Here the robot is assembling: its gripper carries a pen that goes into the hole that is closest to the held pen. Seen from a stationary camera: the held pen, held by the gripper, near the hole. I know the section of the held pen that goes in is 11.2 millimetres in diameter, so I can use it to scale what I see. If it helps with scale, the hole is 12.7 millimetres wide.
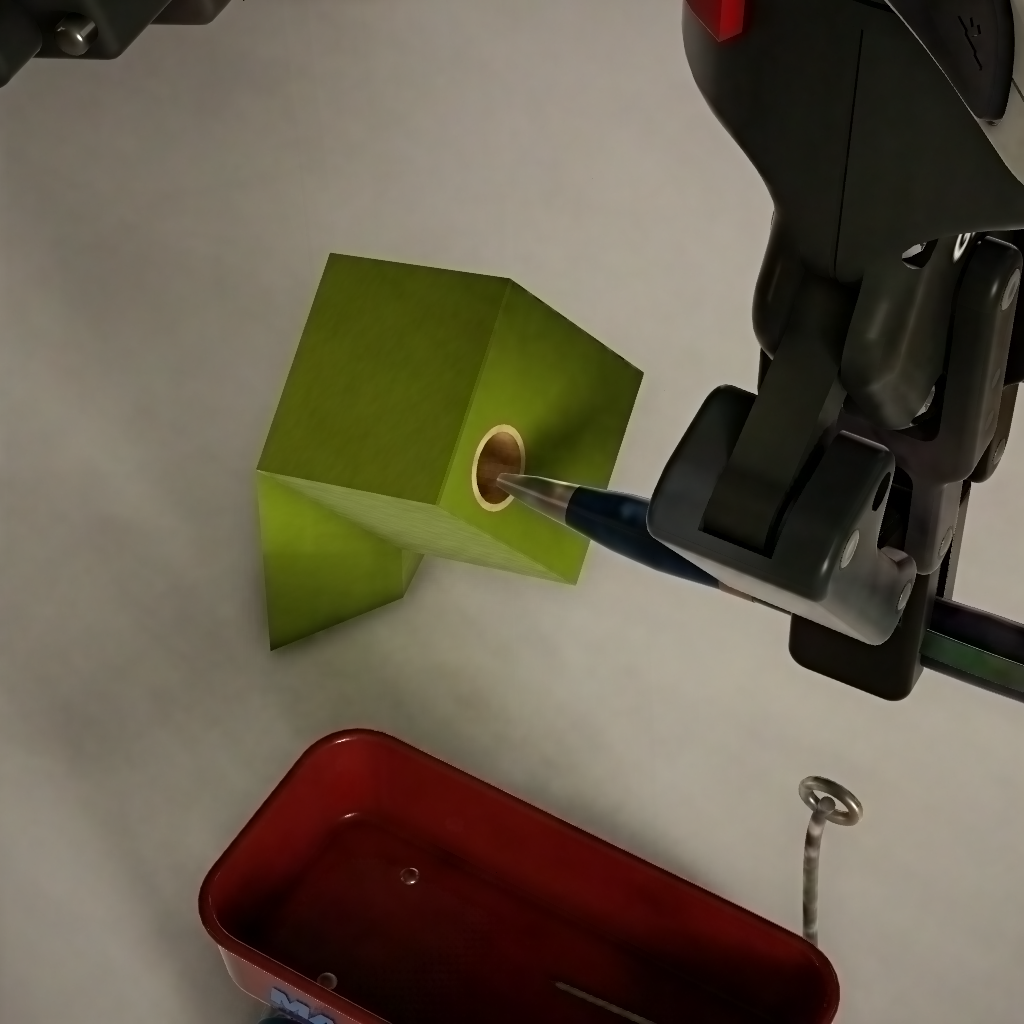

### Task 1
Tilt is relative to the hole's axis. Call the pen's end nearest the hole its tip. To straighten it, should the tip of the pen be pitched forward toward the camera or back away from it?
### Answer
The tip should be pitched back away from the camera.
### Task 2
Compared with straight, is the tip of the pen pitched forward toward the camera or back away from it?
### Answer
The tip is pitched forward toward the camera.
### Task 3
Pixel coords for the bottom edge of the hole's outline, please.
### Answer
(492, 504)
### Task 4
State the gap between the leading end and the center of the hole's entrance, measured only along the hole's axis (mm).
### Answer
1.8 mm
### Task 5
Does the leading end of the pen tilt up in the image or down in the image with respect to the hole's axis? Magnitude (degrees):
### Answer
Up, 8°
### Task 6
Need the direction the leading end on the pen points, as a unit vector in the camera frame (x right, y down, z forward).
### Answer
[-0.87, -0.31, 0.38]
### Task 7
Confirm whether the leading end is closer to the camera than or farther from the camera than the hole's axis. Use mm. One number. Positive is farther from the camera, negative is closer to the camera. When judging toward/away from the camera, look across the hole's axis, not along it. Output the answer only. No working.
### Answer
-1.7
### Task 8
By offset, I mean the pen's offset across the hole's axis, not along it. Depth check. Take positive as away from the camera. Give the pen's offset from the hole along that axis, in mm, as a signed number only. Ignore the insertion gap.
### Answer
-1.7
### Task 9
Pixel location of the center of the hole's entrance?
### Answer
(498, 468)
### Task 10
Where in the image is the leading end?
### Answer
(499, 479)
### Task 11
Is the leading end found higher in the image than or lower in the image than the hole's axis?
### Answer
Lower
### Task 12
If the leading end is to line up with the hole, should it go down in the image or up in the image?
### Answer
Up
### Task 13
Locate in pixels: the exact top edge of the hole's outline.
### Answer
(505, 431)
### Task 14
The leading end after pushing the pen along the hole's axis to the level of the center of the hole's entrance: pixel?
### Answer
(491, 477)
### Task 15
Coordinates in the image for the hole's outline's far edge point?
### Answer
(519, 472)
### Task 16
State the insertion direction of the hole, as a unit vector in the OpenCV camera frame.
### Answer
[-0.80, -0.16, 0.59]
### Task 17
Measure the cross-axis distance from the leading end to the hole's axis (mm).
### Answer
2.6 mm
